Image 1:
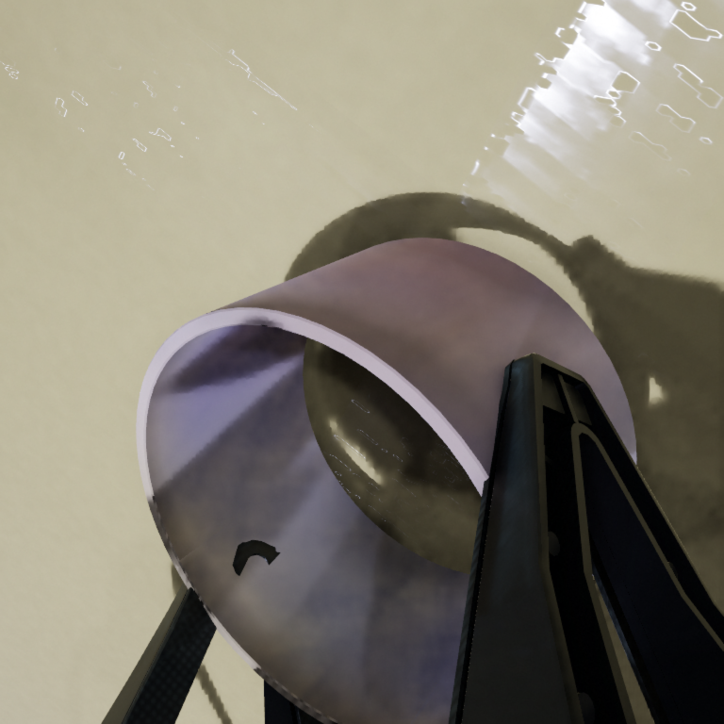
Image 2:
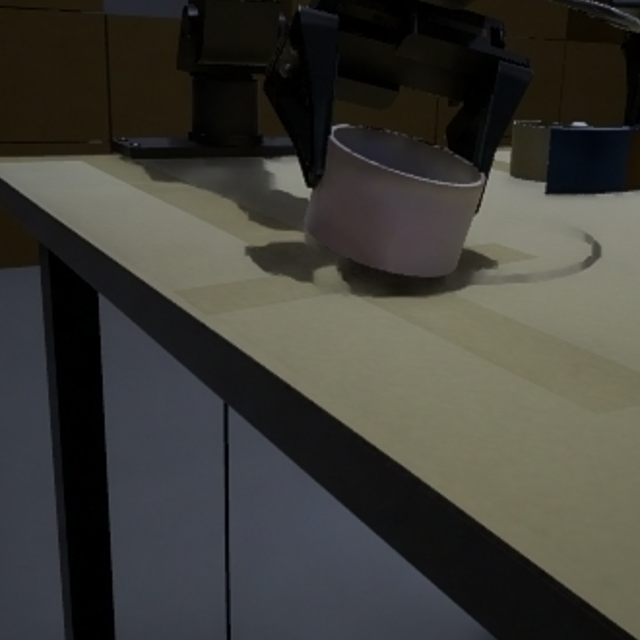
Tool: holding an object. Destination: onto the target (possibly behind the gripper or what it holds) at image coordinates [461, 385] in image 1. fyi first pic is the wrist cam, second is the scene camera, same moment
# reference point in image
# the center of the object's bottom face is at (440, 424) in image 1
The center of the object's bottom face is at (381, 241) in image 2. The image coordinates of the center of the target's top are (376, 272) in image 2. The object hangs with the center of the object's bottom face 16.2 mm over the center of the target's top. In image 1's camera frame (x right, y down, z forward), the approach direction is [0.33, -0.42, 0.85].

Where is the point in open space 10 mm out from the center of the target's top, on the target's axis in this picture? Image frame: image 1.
(451, 405)
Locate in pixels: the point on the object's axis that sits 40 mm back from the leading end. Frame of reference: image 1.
(329, 520)
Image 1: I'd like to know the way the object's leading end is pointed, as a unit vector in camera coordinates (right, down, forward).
[0.57, -0.35, 0.74]
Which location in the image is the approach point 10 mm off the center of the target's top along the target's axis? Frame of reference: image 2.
(377, 253)
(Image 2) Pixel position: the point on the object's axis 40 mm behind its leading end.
(403, 169)
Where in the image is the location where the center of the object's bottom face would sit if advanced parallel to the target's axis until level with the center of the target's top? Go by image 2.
(380, 272)
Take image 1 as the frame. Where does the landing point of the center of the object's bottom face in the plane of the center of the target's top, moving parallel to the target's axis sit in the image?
(456, 390)
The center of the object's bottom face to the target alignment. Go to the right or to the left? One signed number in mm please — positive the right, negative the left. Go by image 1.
+0.6
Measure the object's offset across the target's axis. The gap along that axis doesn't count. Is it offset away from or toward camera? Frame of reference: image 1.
Away
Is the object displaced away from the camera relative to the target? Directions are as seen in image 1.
Yes
